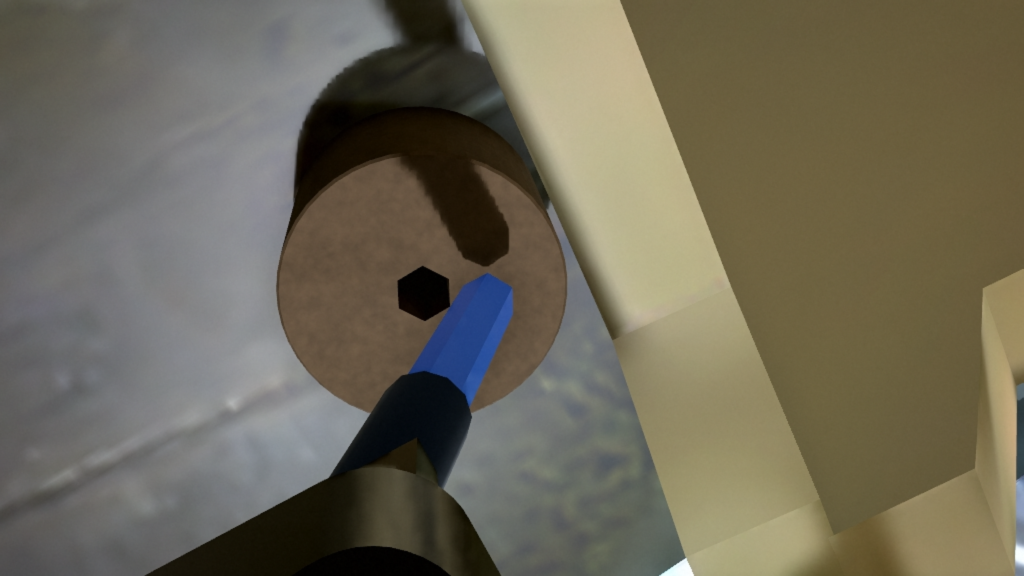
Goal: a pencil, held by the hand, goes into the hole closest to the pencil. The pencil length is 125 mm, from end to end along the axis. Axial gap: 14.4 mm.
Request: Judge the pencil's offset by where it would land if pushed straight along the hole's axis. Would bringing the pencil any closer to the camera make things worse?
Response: Yes
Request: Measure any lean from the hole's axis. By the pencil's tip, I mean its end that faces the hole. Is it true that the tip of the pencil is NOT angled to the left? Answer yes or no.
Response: yes
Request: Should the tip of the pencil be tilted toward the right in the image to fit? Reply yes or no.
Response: no
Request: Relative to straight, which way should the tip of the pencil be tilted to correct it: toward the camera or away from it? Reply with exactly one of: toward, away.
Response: toward
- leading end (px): (488, 299)
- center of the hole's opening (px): (423, 293)
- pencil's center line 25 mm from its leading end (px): (457, 356)
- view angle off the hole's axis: 21.5°
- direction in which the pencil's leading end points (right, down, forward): [0.16, -0.32, 0.94]
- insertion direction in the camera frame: [-0.10, -0.36, 0.93]
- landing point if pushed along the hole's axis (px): (481, 269)
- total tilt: 15.0°
